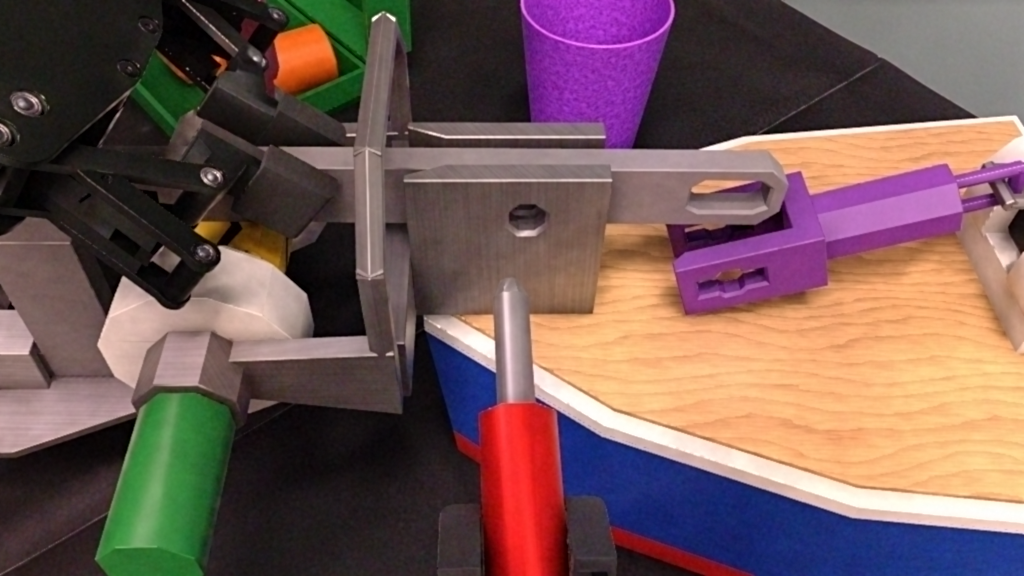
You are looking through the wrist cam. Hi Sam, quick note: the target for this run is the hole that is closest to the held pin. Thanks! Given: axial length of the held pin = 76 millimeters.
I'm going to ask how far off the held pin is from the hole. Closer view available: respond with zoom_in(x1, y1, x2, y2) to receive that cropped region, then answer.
zoom_in(350, 130, 640, 420)
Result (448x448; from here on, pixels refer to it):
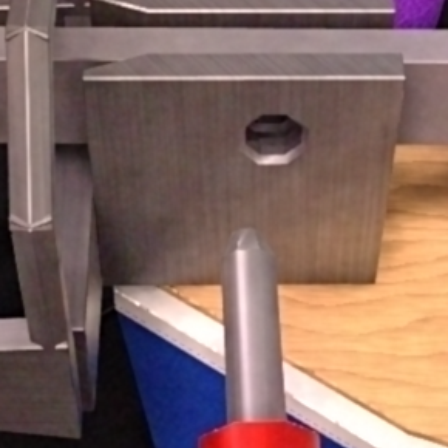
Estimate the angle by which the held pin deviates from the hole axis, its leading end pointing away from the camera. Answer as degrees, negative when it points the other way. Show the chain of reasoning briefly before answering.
Leading end at (246, 234)
30 mm back along its center line: (256, 420)
If it were straight, that would be at (250, 402)
The difference has a component of 21.1 px farther from the camera
At about 4.07 px/mm, that's 21.1 / 4.07 = 5.2 mm
Its back end leans asin(5.2 / 30) = 10° that way, so its leading end points closer to the camera
Final answer: -10
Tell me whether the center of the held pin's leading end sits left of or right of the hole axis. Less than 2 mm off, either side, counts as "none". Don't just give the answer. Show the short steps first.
Leading end at (246, 234), hole at (274, 139)
Gap along the axis ≈ 22.7 mm
Pushed straight in, it lands at (243, 126)
Its miss has a component of 30.1 px left
Scale that way ≈ 6.22 px/mm
Offset = 30.1 / 6.22 = 4.8 mm
Final answer: Left
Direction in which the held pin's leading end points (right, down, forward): [-0.05, -0.86, 0.51]
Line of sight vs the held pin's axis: 59°
